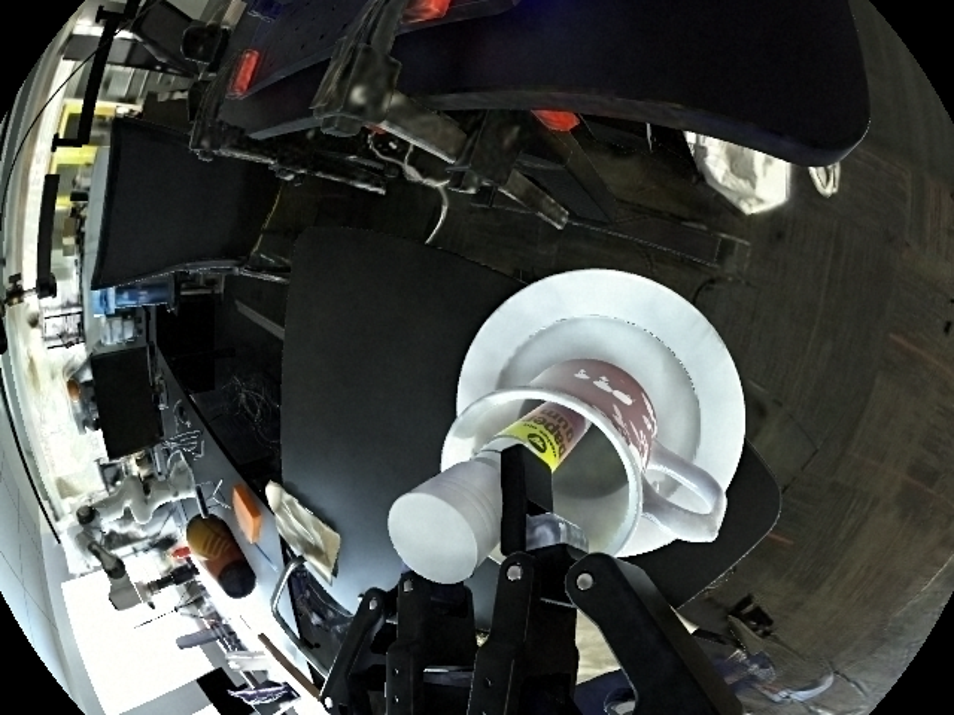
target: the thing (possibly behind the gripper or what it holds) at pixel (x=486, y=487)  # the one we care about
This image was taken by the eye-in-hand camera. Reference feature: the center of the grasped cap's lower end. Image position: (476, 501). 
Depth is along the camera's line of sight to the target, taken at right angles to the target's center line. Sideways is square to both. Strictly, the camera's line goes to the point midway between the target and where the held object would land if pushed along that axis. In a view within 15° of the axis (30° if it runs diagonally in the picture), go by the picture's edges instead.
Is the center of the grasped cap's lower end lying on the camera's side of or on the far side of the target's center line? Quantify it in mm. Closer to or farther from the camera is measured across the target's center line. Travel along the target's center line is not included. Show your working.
Leading end at (476, 501), target at (486, 487)
Gap along the axis ≈ 12.0 mm
Pushed straight on, it lands at (493, 487)
Its miss has a component of 5.3 px towards the camera
Scale that way ≈ 2.06 px/mm
Offset = 5.3 / 2.06 = 2.6 mm
Answer: Camera's side, 2.6 mm
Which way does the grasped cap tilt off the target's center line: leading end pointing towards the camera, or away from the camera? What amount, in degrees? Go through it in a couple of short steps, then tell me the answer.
Leading end at (476, 501)
20 mm back along its center line: (447, 526)
If it were straight, that would be at (443, 529)
The difference has a component of 4.7 px towards the camera
At about 2.14 px/mm, that's 4.7 / 2.14 = 2.2 mm
Its back end leans asin(2.2 / 20) = 6° that way, so its leading end points away from the camera
Answer: Away, 6°
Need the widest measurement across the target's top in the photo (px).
64 px
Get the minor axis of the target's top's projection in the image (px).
49 px
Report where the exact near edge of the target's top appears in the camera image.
(506, 470)
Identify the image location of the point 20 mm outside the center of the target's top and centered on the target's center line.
(456, 511)
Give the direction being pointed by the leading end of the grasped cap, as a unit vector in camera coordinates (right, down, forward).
[0.44, -0.05, 0.90]
